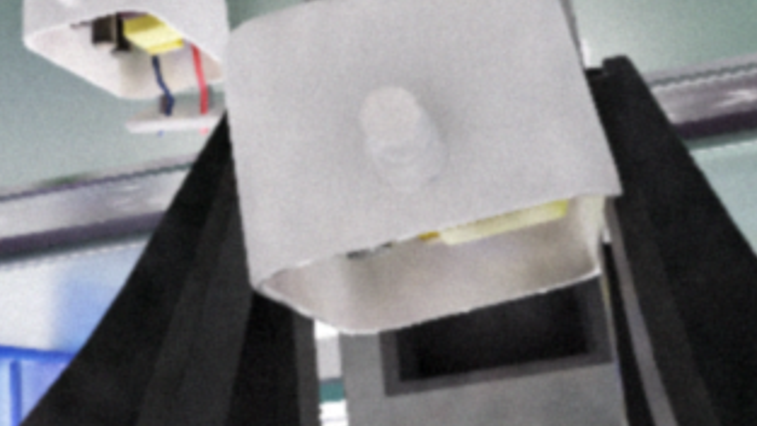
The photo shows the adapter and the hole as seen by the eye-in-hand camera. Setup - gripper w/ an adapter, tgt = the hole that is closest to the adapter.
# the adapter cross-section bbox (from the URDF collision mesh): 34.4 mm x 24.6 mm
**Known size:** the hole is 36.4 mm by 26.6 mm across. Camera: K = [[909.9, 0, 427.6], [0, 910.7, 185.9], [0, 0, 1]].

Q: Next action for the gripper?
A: Twist the adapter 5° clockwise, as seen from its tail end. Move the adapter 0.9 mm right and 2.2 mm toward the bottom of the picture. Then guide it straight in.
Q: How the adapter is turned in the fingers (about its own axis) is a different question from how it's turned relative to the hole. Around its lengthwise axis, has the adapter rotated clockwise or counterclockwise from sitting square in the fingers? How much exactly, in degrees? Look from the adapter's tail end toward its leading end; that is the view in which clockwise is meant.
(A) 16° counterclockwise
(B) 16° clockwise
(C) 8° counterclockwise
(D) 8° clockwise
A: C
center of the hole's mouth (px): (486, 295)
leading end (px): (456, 223)
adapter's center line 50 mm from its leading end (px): (393, 92)
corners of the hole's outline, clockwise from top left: (382, 242), (570, 211), (597, 352), (400, 382)
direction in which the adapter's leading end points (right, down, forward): [0.14, 0.26, 0.96]
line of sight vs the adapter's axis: 14°
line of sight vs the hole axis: 10°
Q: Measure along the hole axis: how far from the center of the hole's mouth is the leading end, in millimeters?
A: Can't tell exactly when looking along the axis: probably 44 to 62 mm. A look from the side would settle it.
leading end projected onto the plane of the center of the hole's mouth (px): (481, 284)
